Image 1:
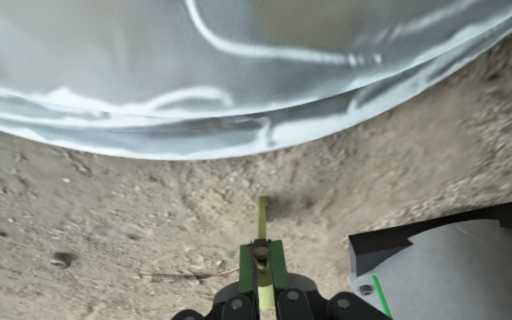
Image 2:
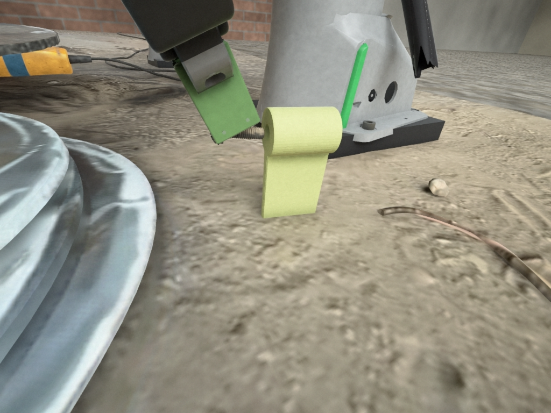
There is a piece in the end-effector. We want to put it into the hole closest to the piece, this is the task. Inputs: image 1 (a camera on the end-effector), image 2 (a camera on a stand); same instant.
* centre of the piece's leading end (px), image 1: (262, 264)
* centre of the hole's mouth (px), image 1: (262, 266)
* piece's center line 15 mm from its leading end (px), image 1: (261, 254)
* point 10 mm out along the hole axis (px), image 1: (261, 259)
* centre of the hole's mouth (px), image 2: (267, 132)
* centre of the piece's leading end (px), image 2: (263, 133)
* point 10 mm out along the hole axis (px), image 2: (248, 133)
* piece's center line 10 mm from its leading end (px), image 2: (243, 132)
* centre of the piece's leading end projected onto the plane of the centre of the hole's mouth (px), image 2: (267, 133)
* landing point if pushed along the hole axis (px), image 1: (262, 266)
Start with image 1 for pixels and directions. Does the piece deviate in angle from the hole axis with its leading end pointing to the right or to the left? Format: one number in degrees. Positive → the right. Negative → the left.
1
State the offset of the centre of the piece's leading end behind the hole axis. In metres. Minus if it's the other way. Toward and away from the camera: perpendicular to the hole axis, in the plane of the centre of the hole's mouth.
0.000
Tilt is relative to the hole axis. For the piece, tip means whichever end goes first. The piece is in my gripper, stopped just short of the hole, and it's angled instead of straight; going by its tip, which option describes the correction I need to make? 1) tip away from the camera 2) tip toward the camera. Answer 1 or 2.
2
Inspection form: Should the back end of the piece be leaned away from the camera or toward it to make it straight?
The back end should be leaned 5° away from the camera.
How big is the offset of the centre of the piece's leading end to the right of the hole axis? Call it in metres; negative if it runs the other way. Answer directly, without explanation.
0.000
